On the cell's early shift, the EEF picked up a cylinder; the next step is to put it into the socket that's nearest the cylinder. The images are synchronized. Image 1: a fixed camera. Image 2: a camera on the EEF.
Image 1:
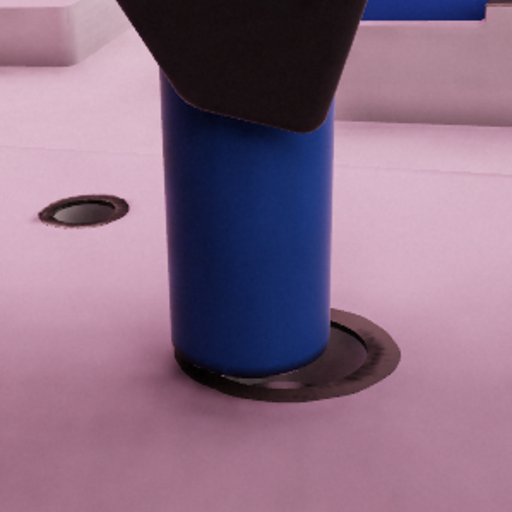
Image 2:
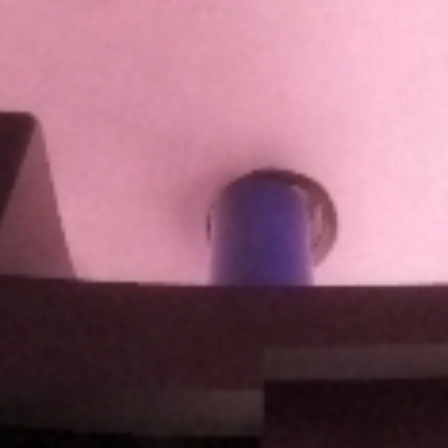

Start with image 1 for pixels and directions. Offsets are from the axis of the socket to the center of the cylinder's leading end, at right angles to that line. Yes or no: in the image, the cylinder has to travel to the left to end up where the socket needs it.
No
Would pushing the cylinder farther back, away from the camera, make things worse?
No
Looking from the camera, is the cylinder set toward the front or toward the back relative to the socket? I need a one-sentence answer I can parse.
It is set toward the front.
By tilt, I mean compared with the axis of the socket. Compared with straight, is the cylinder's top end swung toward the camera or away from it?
The top end is swung toward the camera.
